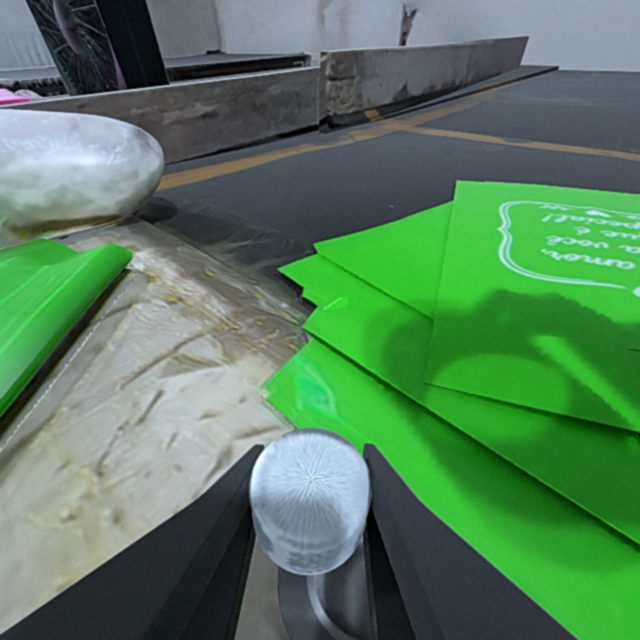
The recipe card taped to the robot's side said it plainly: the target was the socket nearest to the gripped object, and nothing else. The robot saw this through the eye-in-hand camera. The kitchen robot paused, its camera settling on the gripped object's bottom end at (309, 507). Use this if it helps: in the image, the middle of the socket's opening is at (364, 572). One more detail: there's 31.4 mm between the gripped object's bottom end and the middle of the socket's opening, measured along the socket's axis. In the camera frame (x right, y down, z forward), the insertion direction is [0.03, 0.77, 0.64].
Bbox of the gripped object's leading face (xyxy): [253, 455, 365, 575]
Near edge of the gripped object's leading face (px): (304, 575)
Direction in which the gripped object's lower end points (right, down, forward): [-0.03, 0.76, 0.65]
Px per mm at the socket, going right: 3.1
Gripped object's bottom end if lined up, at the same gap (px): (370, 536)
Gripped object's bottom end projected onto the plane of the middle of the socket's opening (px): (314, 546)
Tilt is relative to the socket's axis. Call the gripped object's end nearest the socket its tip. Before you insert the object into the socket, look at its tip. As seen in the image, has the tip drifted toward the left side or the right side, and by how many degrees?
The left side, 4 degrees
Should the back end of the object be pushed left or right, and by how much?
Left, 4°
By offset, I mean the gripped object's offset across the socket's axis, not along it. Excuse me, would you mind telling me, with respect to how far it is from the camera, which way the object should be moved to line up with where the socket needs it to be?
Nearer the camera
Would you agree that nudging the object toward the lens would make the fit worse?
No
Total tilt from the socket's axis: 4 deg
